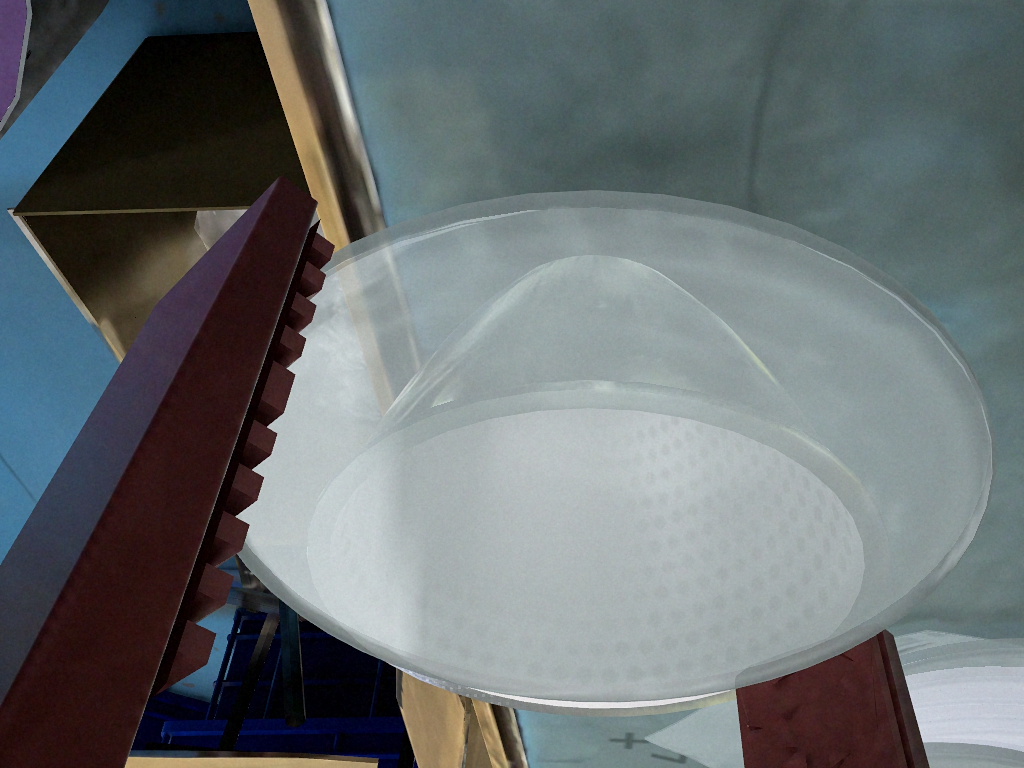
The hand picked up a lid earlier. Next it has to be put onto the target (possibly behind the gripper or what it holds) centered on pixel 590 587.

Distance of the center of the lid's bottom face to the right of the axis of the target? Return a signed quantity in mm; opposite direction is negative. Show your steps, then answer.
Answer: Leading end at (585, 506), target at (590, 587)
Gap along the axis ≈ 5.3 mm
Pushed straight on, it lands at (585, 470)
Its miss has a component of 5.8 px left
Scale that way ≈ 7.96 px/mm
Offset = 5.8 / 7.96 = 0.7 mm
Answer: -0.7
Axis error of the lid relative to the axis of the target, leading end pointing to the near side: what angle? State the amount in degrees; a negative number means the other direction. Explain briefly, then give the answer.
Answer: Leading end at (585, 506)
10 mm back along its center line: (584, 581)
If it were straight, that would be at (584, 581)
The difference has a component of 0.1 px to the far side
At about 5.24 px/mm, that's 0.1 / 5.24 = 0.0 mm
Its back end leans asin(0.0 / 10) = 0° that way
Answer: 0
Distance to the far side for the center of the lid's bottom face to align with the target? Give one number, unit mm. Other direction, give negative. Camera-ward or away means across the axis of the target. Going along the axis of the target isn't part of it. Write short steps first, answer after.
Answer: Leading end at (585, 506), target at (590, 587)
Gap along the axis ≈ 5.3 mm
Pushed straight on, it lands at (585, 470)
Its miss has a component of 116.4 px to the near side
Scale that way ≈ 4.69 px/mm
Offset = 116.4 / 4.69 = 24.8 mm
Answer: 24.8
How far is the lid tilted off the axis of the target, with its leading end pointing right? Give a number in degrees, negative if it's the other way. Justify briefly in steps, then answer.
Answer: Leading end at (585, 506)
10 mm back along its center line: (584, 581)
If it were straight, that would be at (584, 581)
The difference has a component of 0.1 px left
At about 9.46 px/mm, that's 0.1 / 9.46 = 0.0 mm
Its back end leans asin(0.0 / 10) = 0° that way
Answer: 0
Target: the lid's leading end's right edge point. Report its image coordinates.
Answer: (973, 512)
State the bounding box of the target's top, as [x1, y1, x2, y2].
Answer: [310, 386, 890, 718]
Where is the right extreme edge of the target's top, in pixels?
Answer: (885, 593)
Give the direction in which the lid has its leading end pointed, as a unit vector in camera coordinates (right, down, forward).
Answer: [0.06, -0.71, 0.70]
